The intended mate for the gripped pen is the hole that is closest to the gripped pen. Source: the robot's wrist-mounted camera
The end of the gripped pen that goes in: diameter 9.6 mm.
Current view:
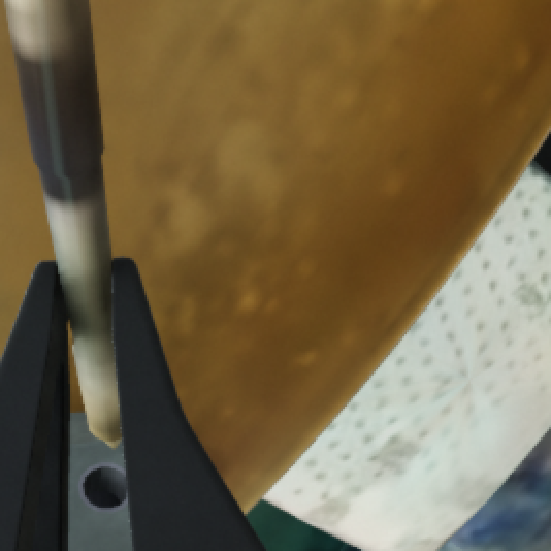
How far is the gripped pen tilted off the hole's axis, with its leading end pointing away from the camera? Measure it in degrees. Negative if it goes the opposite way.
-2
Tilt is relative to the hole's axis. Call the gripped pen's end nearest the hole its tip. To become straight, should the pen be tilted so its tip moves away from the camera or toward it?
It should be tilted so its tip moves away from the camera.
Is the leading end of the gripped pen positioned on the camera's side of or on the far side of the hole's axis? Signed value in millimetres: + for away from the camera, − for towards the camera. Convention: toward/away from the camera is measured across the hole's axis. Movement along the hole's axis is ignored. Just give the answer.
10
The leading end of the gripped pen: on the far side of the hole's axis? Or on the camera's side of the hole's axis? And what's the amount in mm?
far side, 10 mm
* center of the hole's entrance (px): [106, 487]
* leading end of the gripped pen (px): [114, 446]
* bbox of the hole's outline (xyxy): [83, 466, 129, 508]
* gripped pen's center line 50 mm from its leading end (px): [95, 333]
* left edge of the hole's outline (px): [83, 482]
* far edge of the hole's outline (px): [110, 467]
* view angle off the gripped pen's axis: 24°
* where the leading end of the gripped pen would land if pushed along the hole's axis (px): [114, 447]
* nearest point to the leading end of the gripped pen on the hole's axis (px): [106, 486]
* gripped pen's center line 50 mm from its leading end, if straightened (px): [134, 346]
